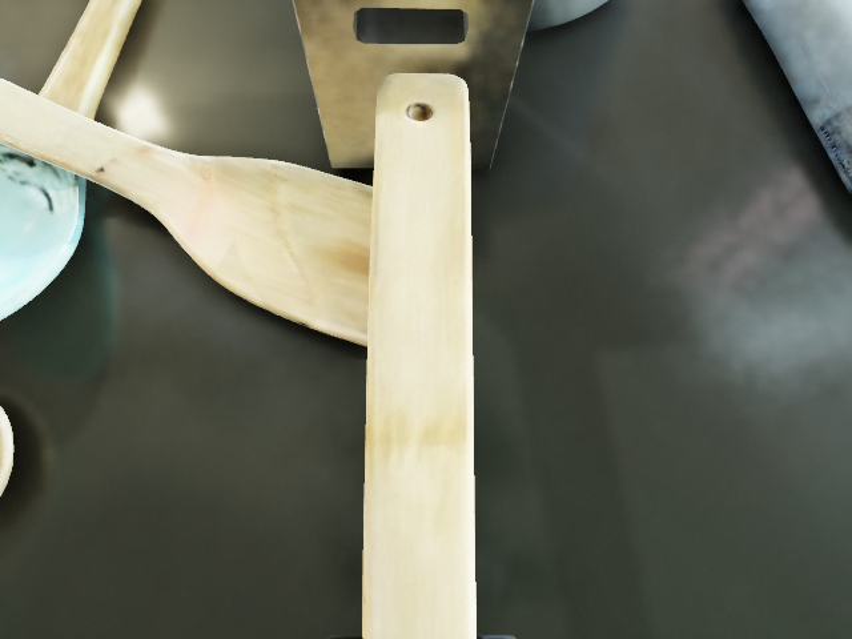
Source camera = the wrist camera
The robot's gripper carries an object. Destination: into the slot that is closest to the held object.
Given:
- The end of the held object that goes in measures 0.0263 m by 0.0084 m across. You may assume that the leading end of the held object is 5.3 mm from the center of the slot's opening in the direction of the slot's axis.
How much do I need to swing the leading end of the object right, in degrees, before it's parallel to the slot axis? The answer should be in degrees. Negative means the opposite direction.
-1
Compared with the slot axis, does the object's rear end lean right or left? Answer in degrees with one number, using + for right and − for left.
-1
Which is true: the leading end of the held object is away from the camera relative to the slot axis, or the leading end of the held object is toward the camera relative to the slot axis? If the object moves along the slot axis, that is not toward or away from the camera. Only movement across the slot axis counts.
Away
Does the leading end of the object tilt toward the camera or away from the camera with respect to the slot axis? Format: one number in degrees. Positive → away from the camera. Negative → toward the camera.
11
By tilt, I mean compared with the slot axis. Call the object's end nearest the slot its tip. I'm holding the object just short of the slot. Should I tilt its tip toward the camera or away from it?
Toward the camera.
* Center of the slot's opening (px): (410, 27)
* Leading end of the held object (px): (422, 80)
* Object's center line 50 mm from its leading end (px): (422, 221)
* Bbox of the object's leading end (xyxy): [385, 70, 459, 90]
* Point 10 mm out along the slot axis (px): (410, 58)
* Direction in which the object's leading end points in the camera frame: [0.00, -0.89, 0.45]
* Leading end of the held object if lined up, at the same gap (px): (410, 43)
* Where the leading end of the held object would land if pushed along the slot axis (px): (422, 65)
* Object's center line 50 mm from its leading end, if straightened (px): (424, 240)
